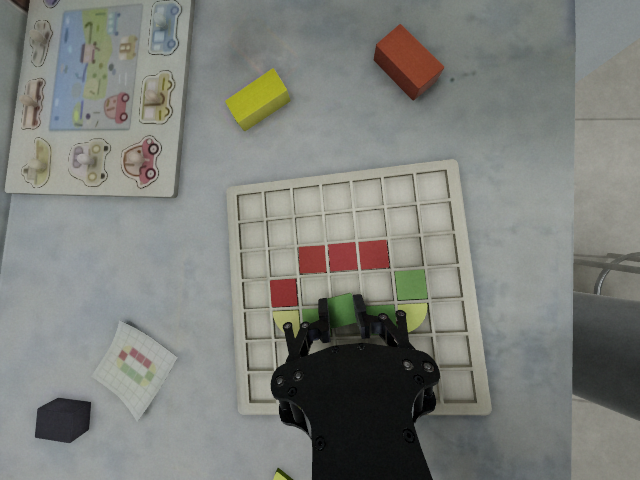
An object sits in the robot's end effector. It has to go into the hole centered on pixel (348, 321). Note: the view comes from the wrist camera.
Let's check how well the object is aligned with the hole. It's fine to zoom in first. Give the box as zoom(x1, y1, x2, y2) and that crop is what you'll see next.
zoom(280, 280, 380, 380)
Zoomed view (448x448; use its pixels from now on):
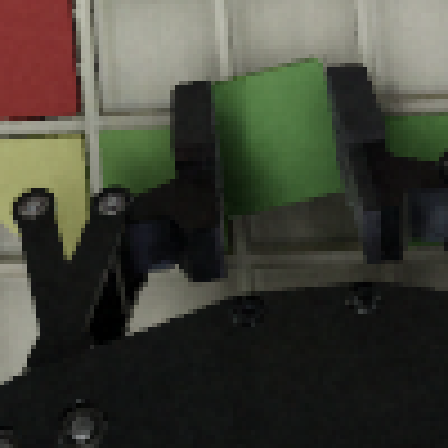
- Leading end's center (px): [273, 133]
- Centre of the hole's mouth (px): [307, 186]
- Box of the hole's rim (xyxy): [236, 116, 379, 255]
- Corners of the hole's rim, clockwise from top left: [236, 123], [366, 116], [379, 250], [248, 255]
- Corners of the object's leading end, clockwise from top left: [196, 86], [318, 55], [352, 181], [228, 212]
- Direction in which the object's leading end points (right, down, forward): [0.05, 0.10, 0.99]
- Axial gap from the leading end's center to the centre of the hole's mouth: 3.2 mm
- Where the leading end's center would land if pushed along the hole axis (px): [273, 128]
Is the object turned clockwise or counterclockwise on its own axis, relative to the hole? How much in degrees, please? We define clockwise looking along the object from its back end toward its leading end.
10 deg counterclockwise
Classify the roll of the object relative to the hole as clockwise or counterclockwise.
Counterclockwise
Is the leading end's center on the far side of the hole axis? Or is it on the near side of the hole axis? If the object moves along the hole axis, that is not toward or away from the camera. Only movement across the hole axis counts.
Near side
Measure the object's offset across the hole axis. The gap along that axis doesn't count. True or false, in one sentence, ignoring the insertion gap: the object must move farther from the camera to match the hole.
True, it must move farther from the camera.
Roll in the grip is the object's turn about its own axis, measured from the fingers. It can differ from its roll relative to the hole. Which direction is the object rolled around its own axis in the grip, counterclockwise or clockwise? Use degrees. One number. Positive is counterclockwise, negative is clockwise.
8
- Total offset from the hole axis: 13.3 mm
